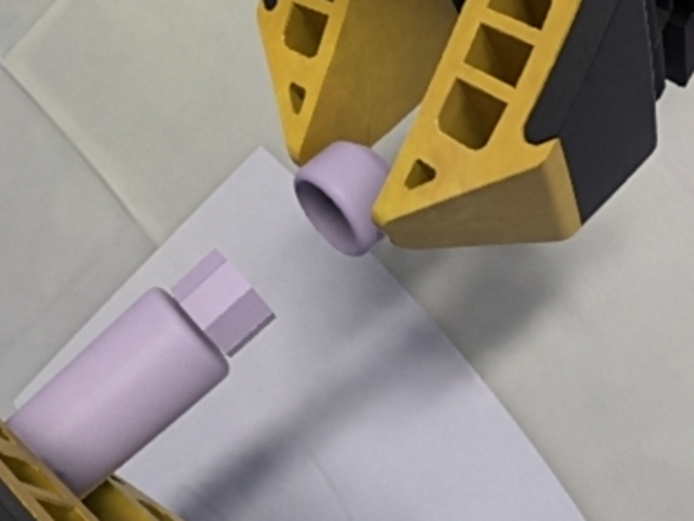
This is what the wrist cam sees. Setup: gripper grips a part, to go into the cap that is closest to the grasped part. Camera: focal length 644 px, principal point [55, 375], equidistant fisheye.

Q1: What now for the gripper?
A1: Tilt the part's rear end 3.5 degrees toward the top of the picture and 9.8 degrees to the near side, pivoting on its leading end. Move the part 9.0 mm to the far side. Then push it straight in.
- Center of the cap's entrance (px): [326, 217]
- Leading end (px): [246, 282]
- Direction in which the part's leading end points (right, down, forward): [0.70, -0.65, -0.29]
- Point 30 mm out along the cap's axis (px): [212, 308]
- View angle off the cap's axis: 69.8 degrees
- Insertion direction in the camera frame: [0.78, -0.62, -0.13]
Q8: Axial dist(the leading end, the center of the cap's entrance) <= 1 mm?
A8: No
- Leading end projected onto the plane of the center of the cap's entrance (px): [338, 207]
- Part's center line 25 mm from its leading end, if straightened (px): [138, 367]
